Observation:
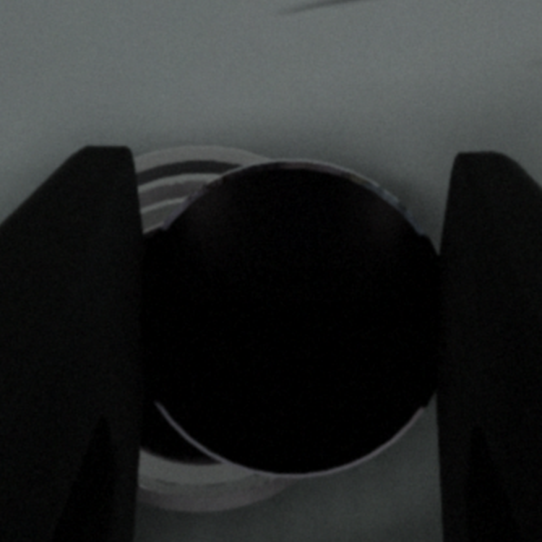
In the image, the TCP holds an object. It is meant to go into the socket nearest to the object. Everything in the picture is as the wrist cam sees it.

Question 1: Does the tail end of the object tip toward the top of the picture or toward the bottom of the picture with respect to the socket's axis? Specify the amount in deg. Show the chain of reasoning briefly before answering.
Leading end at [290, 311]
10 mm back along its center line: [290, 351]
If it were straight, that would be at [309, 352]
The difference has a component of 0.2 px toward the top of the picture
At about 17.73 px/mm, that's 0.2 / 17.73 = 0.0 mm
Its tail end leans asin(0.0 / 10) = 0° that way
Answer: 0°
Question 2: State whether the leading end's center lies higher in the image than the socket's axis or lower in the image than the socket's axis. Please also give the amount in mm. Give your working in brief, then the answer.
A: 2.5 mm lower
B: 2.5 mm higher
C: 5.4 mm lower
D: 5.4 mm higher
Leading end at [290, 311], socket at [202, 348]
Gap along the axis ≈ 11.5 mm
Pushed straight in, it lands at [275, 277]
Its miss has a component of 70.0 px toward the top of the picture
Scale that way ≈ 13.08 px/mm
Offset = 70.0 / 13.08 = 5.4 mm
Answer: D
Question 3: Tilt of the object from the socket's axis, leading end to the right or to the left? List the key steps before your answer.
Leading end at [290, 311]
10 mm back along its center line: [290, 351]
If it were straight, that would be at [309, 352]
The difference has a component of 19.1 px to the left
At about 17.97 px/mm, that's 19.1 / 17.97 = 1.1 mm
Its tail end leans asin(1.1 / 10) = 6° that way, so its leading end points to the right
Answer: Right
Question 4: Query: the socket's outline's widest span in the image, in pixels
299 px
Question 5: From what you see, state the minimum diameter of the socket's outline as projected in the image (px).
288 px
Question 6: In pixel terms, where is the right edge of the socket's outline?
[351, 345]
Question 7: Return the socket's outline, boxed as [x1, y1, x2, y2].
[52, 203, 349, 493]
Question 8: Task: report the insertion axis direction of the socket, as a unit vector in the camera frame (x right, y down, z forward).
[-0.07, -0.09, 0.99]
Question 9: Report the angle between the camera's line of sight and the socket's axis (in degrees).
15°
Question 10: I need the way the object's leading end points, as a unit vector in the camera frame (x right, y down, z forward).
[0.03, -0.08, 1.00]
